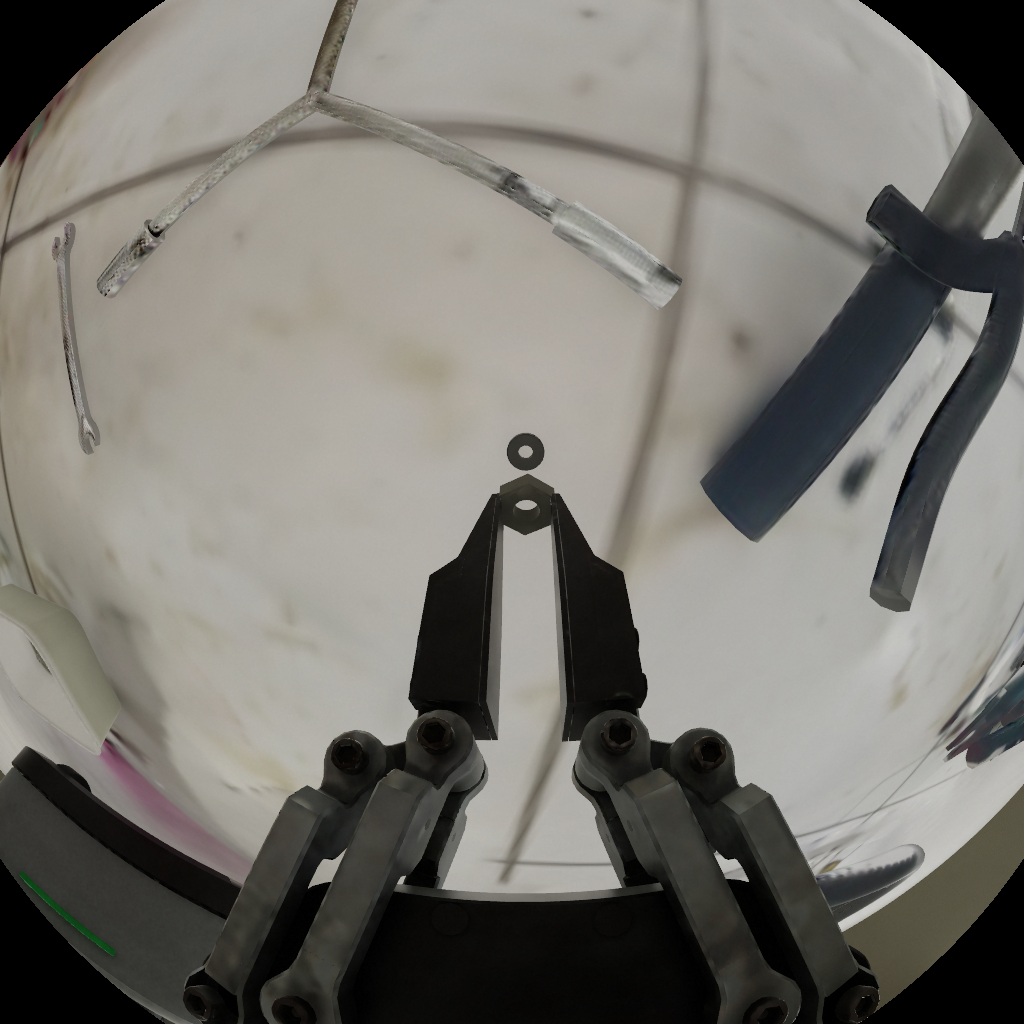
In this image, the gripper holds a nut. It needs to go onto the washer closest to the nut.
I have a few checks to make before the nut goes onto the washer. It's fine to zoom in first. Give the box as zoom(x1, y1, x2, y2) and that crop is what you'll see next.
zoom(460, 400, 590, 530)
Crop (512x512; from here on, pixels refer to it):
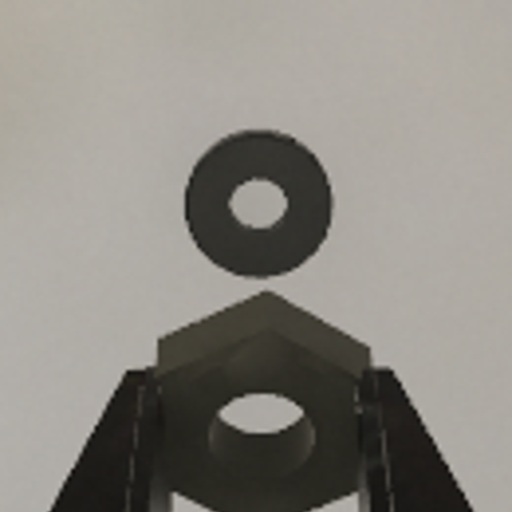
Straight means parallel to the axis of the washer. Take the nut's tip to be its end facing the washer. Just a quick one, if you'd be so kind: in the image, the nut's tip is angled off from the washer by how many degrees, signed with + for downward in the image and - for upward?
-14°
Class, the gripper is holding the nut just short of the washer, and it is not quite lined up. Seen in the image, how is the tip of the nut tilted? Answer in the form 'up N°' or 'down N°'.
up 14°
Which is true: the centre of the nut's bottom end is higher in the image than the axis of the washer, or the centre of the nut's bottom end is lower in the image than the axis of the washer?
lower
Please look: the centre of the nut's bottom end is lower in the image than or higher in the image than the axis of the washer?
lower
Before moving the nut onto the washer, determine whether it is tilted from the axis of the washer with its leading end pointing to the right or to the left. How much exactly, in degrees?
0°
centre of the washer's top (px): (258, 207)
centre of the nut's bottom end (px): (260, 387)
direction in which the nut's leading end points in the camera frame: [0.02, -0.57, 0.82]
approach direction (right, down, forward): [0.02, -0.35, 0.94]
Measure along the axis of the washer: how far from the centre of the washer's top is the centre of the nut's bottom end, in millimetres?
Can't tell exactly when looking along the axis: roughly 32 to 48 mm. A look from the side would help.
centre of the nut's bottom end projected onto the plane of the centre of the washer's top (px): (258, 258)
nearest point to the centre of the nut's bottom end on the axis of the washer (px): (261, 322)
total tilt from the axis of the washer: 14°
